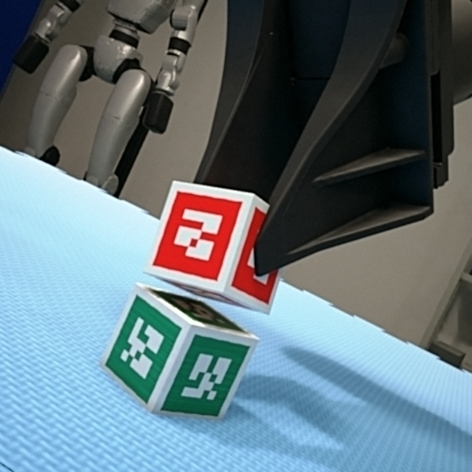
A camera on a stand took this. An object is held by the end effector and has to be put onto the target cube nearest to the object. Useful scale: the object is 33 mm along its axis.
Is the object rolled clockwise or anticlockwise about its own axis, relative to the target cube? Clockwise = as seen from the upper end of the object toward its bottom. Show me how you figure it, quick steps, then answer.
Across its bottom, its midline runs from (169, 284) to (247, 305)
Matched to the target cube, that would run from (175, 287) to (242, 302)
So it's rolled about 11° anticlockwise
So: anticlockwise
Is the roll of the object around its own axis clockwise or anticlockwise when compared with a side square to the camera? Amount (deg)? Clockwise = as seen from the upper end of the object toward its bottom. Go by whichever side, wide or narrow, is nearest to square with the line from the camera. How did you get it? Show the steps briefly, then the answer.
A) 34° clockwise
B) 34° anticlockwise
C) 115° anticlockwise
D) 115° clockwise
Across its bottom, its midline runs from (169, 284) to (247, 305)
Square to the camera, that would run from (160, 279) to (253, 309)
So it's rolled about 34° clockwise
So: A
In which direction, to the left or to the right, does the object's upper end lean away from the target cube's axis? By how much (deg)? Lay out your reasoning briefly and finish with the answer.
Bottom at (207, 294)
30 mm back along its center line: (233, 211)
If it were straight, that would be at (244, 213)
The difference has a component of 10.6 px to the left
At about 2.95 px/mm, that's 10.6 / 2.95 = 3.6 mm
Its upper end leans asin(3.6 / 30) = 7° that way, so its bottom points to the right
So: 7° left
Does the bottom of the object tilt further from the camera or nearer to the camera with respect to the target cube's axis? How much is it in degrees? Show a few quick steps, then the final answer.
If it were straight, the object would be seen about 81° from end-on
It's seen about 95° from end-on
Its upper end leans 95 - 81 = 14° further from the camera, so its bottom points nearer to the camera
So: 14° nearer
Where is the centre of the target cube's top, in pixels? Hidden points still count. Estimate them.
(198, 310)
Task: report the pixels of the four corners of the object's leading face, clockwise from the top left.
(141, 272), (222, 293), (269, 315), (194, 295)
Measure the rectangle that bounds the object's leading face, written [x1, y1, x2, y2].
[141, 272, 269, 315]
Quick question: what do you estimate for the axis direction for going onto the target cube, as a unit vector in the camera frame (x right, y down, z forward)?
[-0.42, 0.91, 0.07]
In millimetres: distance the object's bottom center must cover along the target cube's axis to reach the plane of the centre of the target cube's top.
6.2 mm
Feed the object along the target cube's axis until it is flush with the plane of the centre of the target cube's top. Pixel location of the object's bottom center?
(199, 311)
